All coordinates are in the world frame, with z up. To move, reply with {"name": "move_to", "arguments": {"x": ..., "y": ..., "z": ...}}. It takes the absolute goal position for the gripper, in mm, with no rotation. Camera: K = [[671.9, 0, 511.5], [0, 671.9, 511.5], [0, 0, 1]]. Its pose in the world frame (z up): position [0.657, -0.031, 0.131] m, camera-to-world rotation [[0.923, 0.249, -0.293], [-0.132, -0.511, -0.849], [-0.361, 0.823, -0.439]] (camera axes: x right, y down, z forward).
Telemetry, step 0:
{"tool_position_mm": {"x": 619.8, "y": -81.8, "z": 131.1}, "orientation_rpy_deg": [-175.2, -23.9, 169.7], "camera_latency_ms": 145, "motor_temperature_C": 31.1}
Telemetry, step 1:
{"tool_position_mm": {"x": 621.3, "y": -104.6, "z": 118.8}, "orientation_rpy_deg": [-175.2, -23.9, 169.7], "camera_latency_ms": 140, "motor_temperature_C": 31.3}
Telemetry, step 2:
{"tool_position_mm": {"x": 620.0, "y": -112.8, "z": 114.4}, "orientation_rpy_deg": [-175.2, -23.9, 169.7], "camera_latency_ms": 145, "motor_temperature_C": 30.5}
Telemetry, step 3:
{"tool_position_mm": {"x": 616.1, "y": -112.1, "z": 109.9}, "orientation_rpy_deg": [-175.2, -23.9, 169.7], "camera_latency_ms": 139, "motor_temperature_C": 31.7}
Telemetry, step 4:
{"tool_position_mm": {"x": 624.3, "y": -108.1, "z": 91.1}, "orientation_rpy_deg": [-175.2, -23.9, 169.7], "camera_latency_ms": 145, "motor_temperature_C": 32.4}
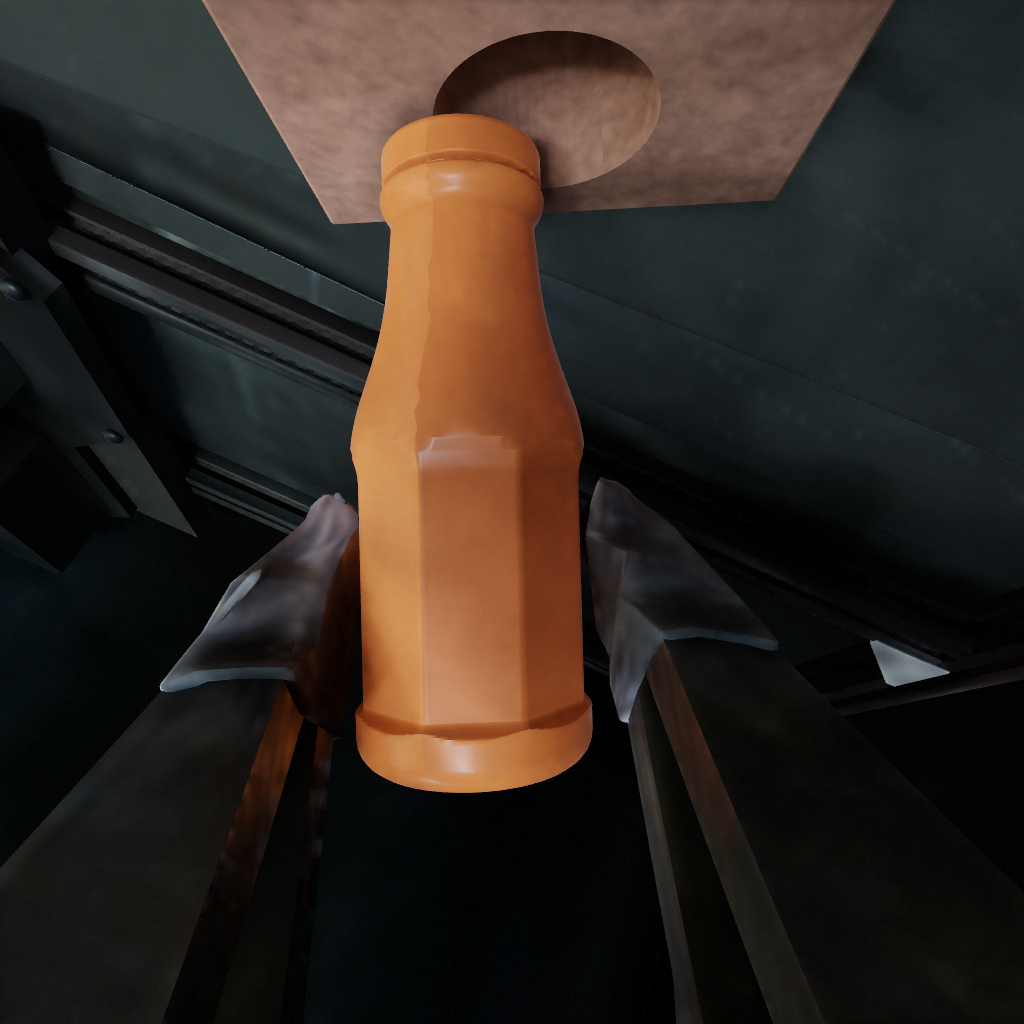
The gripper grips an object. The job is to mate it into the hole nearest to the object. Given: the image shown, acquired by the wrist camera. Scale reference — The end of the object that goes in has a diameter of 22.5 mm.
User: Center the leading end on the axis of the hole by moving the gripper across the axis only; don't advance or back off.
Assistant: {"name": "move_to", "arguments": {"x": 634.6, "y": -108.1, "z": 87.4}}
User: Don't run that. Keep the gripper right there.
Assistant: {"name": "move_to", "arguments": {"x": 624.3, "y": -108.1, "z": 91.1}}
